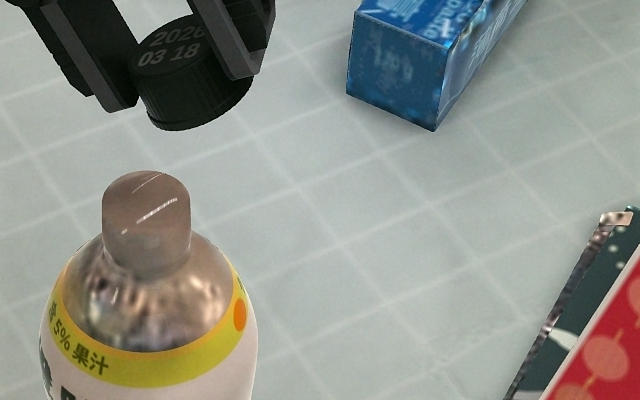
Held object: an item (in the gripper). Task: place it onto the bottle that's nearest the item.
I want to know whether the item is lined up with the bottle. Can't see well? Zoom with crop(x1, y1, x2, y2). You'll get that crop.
crop(70, 0, 450, 380)
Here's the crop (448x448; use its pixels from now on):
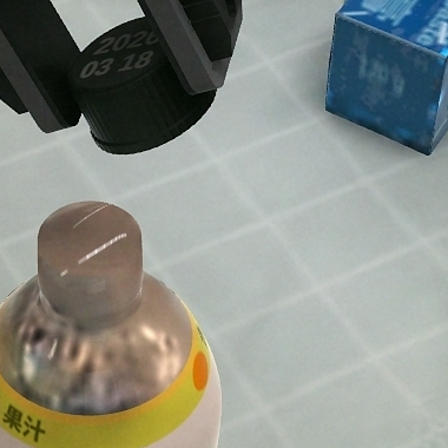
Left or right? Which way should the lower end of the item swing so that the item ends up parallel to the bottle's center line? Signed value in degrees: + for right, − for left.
-25.1
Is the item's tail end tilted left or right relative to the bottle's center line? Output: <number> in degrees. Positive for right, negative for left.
-25.1
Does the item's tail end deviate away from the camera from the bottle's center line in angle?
Yes
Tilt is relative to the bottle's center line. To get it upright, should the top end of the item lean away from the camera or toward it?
toward
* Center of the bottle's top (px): [89, 238]
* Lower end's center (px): [155, 111]
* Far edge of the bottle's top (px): [89, 200]
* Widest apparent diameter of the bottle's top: 105 px
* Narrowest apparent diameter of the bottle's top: 76 px
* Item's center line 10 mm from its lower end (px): [136, 76]
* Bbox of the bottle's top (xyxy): [37, 200, 142, 276]
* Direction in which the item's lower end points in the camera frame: [0.39, 0.73, 0.56]
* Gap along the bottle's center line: 41 mm
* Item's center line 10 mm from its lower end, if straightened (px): [155, 77]
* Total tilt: 27.5°
